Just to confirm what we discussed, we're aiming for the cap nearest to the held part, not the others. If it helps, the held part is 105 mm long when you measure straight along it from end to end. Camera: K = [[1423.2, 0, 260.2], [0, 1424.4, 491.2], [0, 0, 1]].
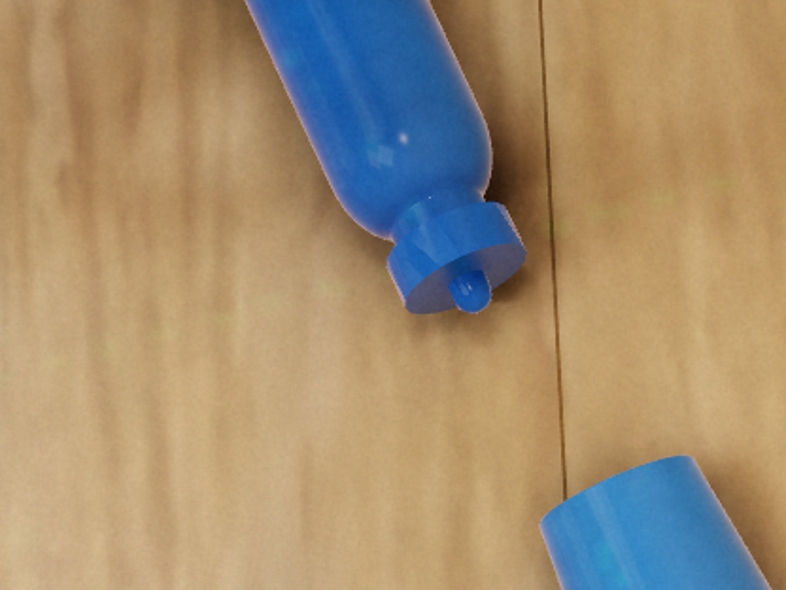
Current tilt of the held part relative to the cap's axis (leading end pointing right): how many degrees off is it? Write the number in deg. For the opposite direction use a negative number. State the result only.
0
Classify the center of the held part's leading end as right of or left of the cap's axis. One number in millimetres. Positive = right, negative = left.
-4.3
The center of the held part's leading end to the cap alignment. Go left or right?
Right
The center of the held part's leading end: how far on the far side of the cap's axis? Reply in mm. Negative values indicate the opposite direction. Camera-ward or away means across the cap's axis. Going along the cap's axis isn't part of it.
0.6
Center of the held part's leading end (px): (480, 310)
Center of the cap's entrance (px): (614, 491)
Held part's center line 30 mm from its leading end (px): (364, 62)
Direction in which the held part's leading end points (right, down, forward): [0.36, 0.89, -0.27]
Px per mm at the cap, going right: 11.0
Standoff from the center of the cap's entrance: 21.9 mm
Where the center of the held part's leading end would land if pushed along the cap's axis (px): (572, 511)
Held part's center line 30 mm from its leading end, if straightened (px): (365, 62)
